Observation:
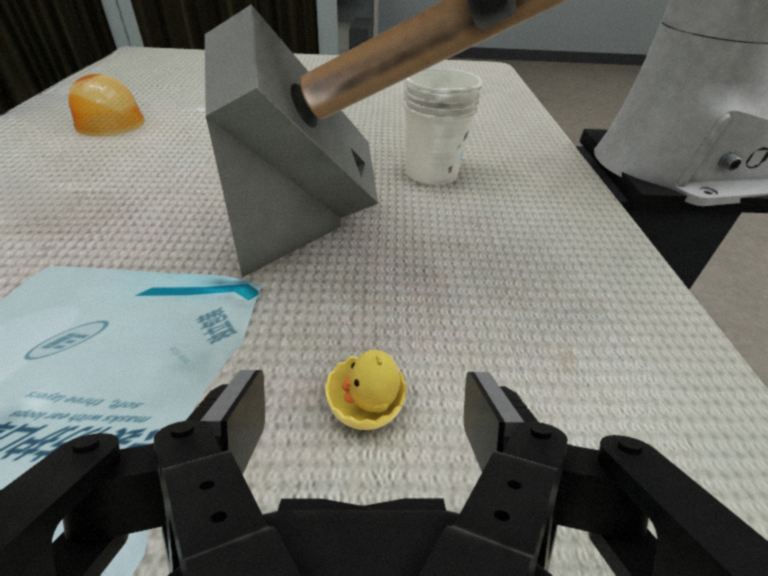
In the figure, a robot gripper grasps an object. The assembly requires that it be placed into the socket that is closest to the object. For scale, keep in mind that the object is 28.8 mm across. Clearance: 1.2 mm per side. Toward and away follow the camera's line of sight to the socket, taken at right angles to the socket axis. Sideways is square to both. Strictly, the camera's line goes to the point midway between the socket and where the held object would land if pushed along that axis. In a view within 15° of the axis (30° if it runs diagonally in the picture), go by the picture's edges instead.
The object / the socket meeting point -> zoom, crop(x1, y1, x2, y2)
crop(220, 20, 470, 270)
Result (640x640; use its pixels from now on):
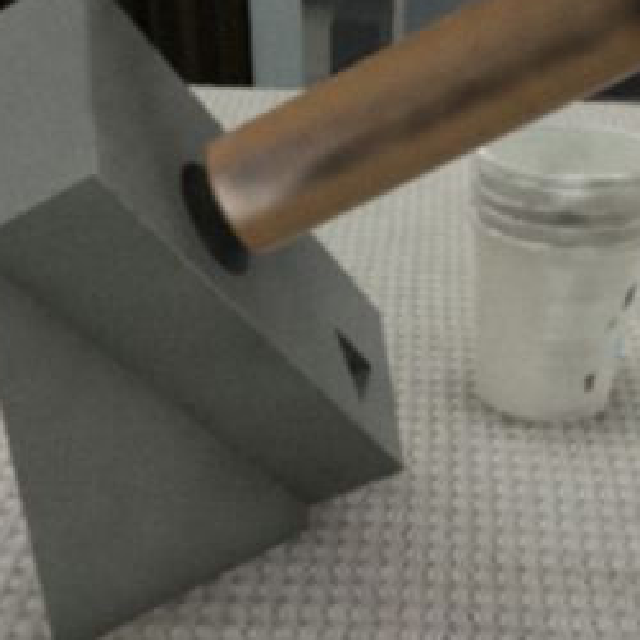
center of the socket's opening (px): [216, 220]
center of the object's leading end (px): [235, 199]
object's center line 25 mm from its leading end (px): [319, 157]
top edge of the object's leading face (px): [207, 143]
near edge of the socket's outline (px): [196, 230]
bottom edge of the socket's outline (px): [244, 275]
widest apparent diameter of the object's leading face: 123 px
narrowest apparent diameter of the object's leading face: 39 px
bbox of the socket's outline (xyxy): [181, 161, 249, 276]
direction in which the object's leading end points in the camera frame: [-0.89, 0.27, 0.36]
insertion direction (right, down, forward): [-0.89, 0.27, 0.36]
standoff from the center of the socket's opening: 12 mm
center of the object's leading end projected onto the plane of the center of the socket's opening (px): [195, 220]

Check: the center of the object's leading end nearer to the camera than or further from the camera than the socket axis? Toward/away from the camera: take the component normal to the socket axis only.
nearer

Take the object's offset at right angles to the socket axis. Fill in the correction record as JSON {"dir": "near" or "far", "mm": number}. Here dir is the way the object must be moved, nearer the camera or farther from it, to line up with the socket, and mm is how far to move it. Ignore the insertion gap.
{"dir": "far", "mm": 13}

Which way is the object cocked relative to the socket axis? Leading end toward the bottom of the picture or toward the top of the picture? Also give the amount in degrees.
0°

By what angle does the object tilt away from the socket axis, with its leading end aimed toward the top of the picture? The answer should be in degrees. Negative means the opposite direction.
0

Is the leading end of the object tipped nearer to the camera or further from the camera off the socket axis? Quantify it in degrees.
0°
